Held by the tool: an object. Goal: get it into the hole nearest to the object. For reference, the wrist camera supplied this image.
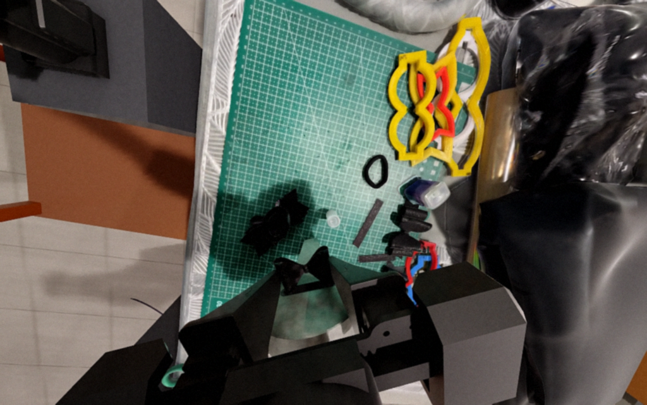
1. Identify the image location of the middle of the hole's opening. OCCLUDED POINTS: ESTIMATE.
[309, 286]
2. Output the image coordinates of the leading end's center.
[309, 285]
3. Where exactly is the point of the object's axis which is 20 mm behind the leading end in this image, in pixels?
[304, 267]
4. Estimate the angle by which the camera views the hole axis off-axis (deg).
54
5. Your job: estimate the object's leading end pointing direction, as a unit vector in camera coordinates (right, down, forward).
[0.20, 0.93, 0.30]
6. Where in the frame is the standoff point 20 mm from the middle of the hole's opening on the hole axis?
[304, 267]
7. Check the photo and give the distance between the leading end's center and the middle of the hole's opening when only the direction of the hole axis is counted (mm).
1.5
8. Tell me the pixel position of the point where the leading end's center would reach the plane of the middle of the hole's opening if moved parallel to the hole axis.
[309, 287]
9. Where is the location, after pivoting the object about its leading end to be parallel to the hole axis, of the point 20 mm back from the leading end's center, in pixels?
[304, 266]
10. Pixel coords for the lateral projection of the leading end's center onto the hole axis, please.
[309, 285]
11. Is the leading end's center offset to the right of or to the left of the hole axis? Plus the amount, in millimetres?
0.0 mm
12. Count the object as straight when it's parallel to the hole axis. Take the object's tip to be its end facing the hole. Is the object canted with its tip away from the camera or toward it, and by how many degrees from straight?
Tip away from the camera, 4°
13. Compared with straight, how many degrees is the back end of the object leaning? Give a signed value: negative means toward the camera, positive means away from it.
-4°
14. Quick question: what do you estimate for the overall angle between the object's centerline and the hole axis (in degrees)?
4
